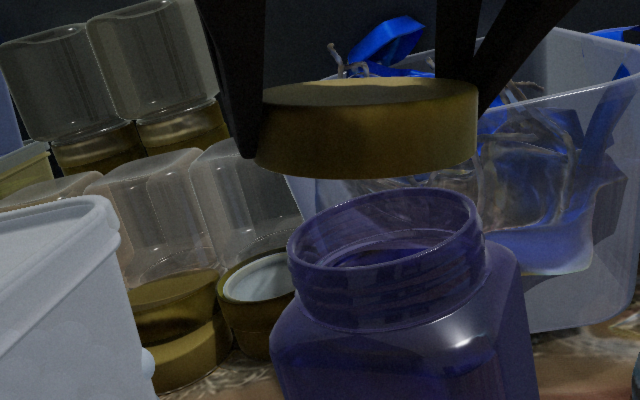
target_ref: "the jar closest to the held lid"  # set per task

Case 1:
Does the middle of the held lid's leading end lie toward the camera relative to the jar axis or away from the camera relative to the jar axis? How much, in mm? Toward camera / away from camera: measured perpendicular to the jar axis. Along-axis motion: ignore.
0 mm
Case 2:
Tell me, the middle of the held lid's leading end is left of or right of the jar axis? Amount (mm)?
0 mm
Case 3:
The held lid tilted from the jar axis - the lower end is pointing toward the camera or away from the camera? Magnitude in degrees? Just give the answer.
toward, 1 deg
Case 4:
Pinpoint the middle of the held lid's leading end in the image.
(362, 149)
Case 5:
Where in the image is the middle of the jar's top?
(378, 222)
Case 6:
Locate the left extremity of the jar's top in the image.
(285, 244)
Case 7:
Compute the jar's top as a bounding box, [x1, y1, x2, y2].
[286, 186, 476, 269]
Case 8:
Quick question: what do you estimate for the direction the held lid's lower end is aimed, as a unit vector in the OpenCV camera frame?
[0.05, 0.95, 0.31]
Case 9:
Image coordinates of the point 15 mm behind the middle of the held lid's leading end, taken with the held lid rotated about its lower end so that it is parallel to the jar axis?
(348, 92)
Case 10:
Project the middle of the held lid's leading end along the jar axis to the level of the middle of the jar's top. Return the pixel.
(379, 221)
